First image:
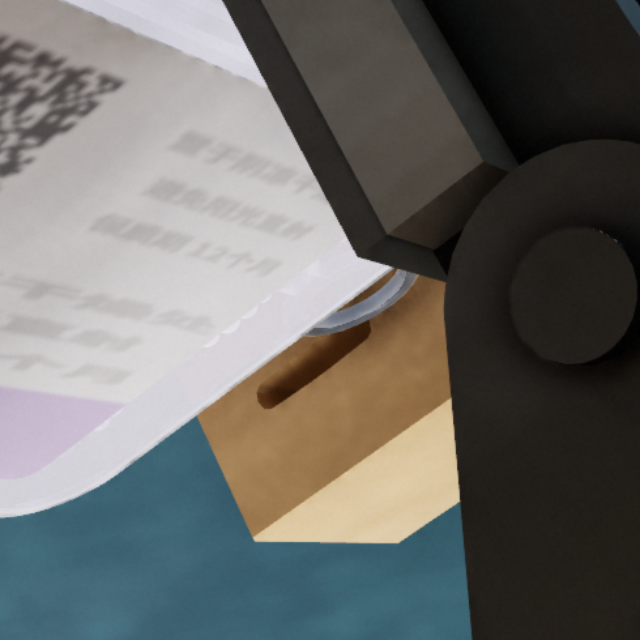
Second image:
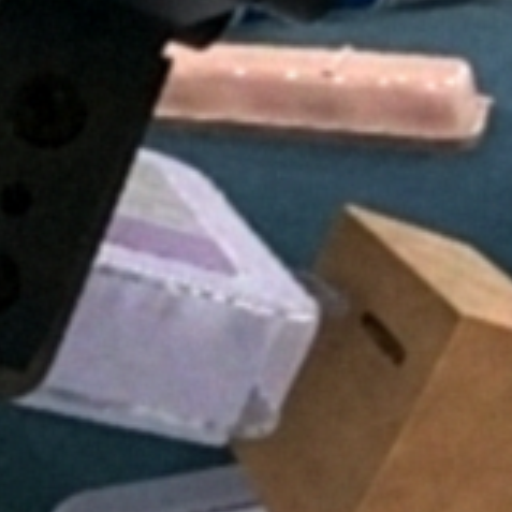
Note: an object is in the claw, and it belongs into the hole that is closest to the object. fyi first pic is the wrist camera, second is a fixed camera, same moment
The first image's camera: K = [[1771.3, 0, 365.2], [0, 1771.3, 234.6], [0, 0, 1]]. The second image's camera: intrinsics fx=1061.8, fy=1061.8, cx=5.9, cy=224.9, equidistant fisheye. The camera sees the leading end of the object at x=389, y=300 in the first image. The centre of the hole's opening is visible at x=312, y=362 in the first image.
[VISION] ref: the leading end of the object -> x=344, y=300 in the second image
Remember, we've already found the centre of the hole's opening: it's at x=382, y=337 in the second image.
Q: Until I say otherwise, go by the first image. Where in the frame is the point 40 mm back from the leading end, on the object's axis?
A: x=94, y=219
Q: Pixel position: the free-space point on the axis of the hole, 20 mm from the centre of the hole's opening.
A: x=179, y=339
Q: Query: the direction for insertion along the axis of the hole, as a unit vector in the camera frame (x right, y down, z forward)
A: [0.51, 0.15, 0.85]
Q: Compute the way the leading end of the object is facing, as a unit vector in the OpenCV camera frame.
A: [0.51, 0.17, 0.84]
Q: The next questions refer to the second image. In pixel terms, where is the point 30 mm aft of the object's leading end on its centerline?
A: x=157, y=249
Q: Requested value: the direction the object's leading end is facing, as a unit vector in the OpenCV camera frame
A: [0.94, 0.25, 0.22]
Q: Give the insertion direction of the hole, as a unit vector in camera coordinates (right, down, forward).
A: [0.94, 0.26, 0.23]
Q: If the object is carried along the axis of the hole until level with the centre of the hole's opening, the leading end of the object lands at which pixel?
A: x=354, y=302
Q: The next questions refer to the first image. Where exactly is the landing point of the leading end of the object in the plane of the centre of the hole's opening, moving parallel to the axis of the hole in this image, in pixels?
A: x=399, y=302
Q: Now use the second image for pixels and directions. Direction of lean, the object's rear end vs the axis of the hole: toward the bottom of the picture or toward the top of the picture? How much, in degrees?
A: Down, 1 degree
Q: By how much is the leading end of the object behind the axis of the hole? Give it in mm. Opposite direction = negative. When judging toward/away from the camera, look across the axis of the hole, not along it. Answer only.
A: 9.5
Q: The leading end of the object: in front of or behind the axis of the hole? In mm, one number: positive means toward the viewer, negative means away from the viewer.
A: -9.5
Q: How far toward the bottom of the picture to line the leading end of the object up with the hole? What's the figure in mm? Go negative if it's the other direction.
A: 3.5
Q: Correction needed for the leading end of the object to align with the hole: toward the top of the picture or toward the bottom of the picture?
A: Down
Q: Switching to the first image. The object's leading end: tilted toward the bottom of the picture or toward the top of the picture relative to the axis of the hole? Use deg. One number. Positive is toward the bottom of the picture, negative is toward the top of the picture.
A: 1
